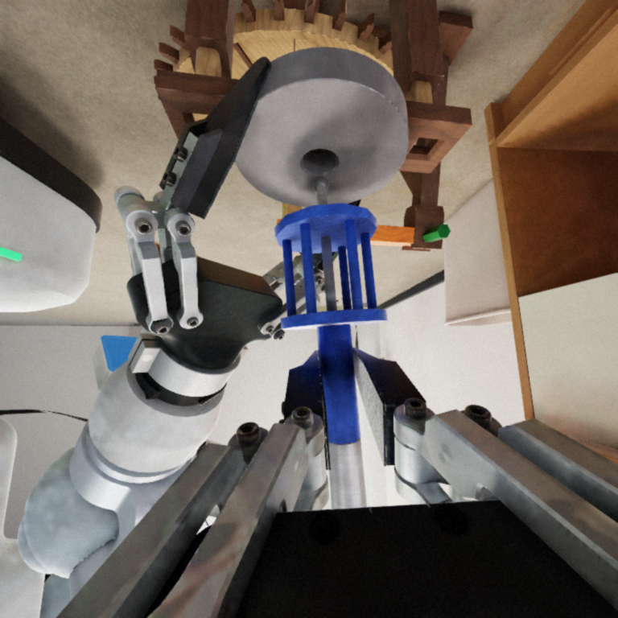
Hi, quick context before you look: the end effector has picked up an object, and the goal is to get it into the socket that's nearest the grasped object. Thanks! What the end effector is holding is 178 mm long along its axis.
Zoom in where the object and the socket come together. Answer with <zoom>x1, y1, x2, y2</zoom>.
<zoom>280, 140, 380, 240</zoom>
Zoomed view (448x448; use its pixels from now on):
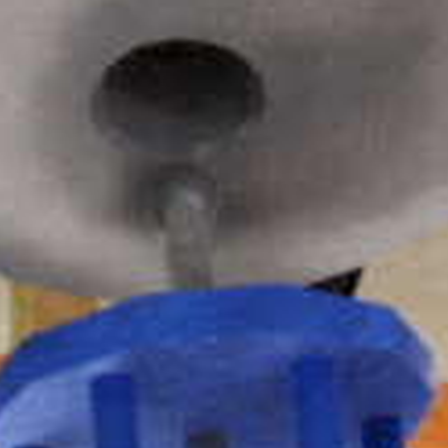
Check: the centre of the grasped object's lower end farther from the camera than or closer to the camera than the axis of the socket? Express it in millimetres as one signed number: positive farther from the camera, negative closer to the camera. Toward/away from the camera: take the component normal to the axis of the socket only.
9.3
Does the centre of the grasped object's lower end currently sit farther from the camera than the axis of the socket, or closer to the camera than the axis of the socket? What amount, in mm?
farther, 9.3 mm
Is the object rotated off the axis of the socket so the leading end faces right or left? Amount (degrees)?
left, 4°
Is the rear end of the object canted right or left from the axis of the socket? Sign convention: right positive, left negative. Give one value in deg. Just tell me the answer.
4
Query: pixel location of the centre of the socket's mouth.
(178, 104)
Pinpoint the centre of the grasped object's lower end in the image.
(181, 167)
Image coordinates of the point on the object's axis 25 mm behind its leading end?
(199, 377)
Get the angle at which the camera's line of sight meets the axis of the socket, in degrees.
52°
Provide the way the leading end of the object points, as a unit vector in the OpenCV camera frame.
[-0.08, -0.99, 0.11]
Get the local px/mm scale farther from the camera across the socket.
6.6
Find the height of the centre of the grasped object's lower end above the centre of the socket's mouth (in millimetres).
0.7 mm
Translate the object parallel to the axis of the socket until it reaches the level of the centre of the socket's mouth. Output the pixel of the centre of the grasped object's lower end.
(181, 161)
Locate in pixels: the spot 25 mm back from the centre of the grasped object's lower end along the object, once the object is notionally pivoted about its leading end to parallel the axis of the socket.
(183, 372)
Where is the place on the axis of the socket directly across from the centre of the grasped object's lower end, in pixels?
(178, 110)
